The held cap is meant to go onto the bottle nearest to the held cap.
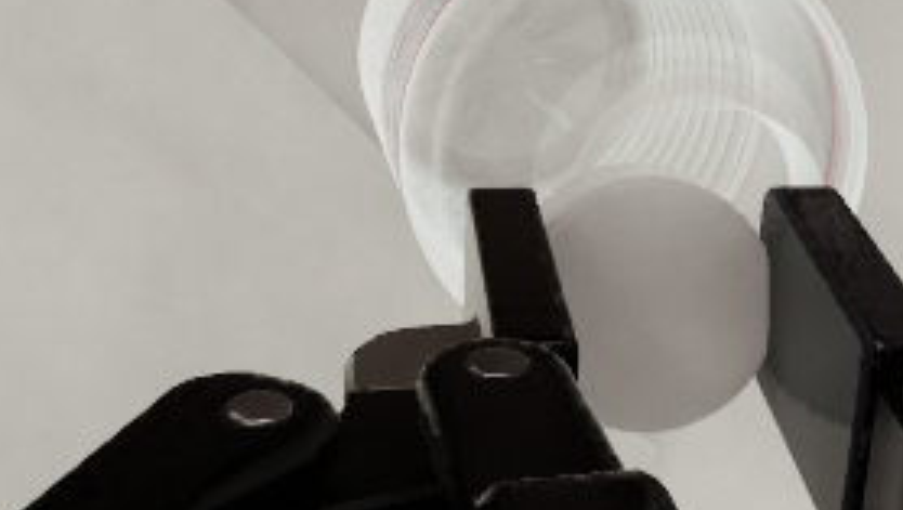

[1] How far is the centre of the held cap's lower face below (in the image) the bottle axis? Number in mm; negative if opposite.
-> 7.3
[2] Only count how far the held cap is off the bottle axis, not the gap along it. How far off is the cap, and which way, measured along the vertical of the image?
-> 7.3 mm toward the bottom
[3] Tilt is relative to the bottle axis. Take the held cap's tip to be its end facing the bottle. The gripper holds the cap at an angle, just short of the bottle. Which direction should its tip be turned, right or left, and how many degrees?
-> Left, 3.2 degrees
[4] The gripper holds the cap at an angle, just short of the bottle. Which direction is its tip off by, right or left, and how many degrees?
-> Right, 3.2 degrees
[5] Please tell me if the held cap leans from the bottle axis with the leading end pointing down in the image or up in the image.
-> Down
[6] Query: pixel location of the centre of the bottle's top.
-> [692, 196]
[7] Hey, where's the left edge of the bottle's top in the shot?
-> [571, 197]
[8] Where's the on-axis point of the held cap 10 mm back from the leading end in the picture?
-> [645, 303]
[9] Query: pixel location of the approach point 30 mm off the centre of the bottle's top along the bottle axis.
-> [767, 252]
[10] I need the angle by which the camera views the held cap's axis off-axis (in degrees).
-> 12.8°
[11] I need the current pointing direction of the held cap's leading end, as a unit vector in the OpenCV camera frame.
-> [-0.03, -0.17, 0.99]
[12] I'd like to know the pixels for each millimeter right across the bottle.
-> 8.3
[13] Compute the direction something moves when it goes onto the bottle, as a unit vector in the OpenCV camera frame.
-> [-0.08, -0.25, 0.96]
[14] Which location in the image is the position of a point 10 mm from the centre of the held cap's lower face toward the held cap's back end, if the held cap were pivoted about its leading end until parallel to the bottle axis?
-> [650, 312]
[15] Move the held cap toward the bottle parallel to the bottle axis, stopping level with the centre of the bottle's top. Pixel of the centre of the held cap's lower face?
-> [603, 257]
